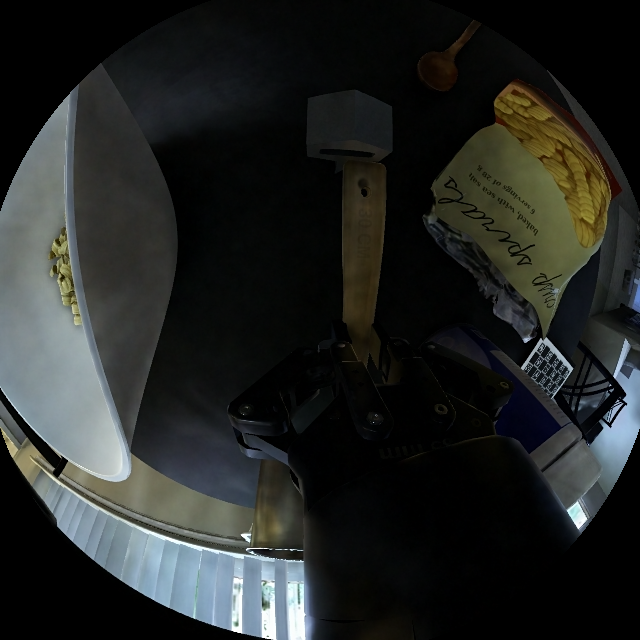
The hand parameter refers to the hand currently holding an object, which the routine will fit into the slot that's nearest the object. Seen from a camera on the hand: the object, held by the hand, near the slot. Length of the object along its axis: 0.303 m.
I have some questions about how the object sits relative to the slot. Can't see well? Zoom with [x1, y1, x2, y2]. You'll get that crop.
[260, 120, 470, 330]
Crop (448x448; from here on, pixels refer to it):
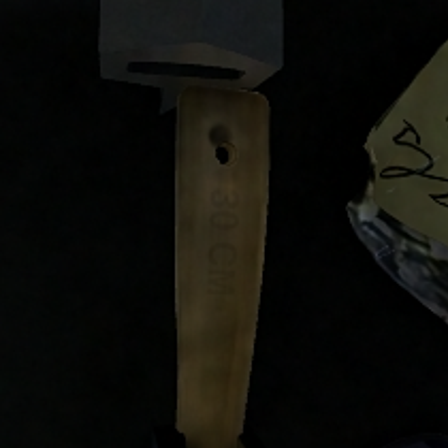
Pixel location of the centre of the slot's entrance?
(185,70)
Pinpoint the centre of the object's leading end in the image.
(222,89)
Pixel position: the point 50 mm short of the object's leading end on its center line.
(217,259)
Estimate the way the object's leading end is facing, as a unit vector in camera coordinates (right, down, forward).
[0.01, -0.90, -0.44]
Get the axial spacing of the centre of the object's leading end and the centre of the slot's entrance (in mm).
1.0 mm
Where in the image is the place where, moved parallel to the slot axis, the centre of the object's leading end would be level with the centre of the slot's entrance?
(222,86)
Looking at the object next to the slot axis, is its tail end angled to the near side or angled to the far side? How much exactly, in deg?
Far side, 1°
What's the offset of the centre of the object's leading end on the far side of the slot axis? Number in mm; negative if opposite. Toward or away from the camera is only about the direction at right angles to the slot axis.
15.7
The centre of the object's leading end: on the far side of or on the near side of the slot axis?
Far side
